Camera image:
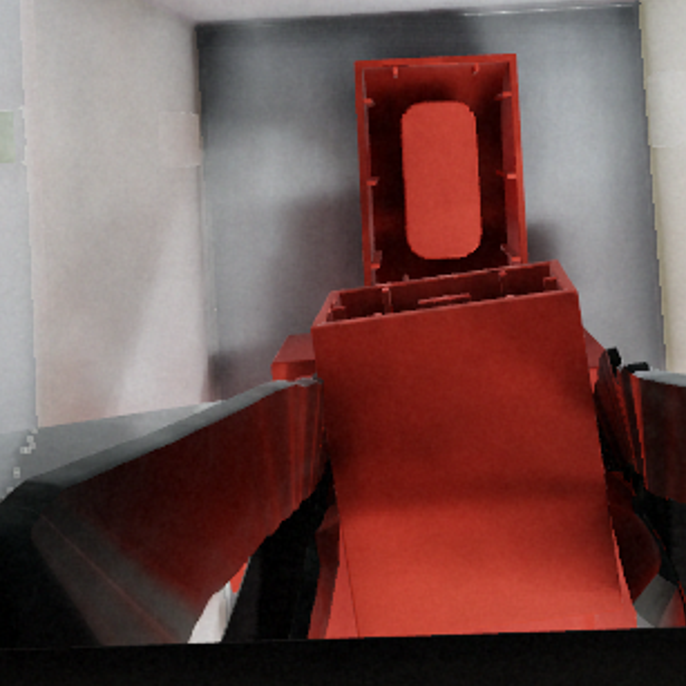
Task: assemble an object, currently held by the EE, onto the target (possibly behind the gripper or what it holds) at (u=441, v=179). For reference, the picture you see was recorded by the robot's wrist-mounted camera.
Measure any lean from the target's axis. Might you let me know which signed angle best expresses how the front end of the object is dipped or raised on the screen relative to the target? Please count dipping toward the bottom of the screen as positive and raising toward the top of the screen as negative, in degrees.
-4°
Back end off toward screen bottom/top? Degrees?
Toward screen bottom, 4°
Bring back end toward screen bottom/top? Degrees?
Toward screen top, 4°
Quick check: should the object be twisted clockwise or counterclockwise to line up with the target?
clockwise
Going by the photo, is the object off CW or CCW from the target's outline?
It's off 6° CCW.
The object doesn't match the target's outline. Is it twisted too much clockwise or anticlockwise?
anticlockwise
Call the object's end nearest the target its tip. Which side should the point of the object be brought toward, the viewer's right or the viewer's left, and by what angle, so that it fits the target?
The viewer's left, 3°
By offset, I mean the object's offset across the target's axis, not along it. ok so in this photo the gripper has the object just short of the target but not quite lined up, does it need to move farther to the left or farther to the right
farther to the left
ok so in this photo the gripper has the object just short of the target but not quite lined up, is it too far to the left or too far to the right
too far to the right
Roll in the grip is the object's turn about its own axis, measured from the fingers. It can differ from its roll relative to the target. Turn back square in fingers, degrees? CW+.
+5°
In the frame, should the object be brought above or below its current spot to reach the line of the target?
Above
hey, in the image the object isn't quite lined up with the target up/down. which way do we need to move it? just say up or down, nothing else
up
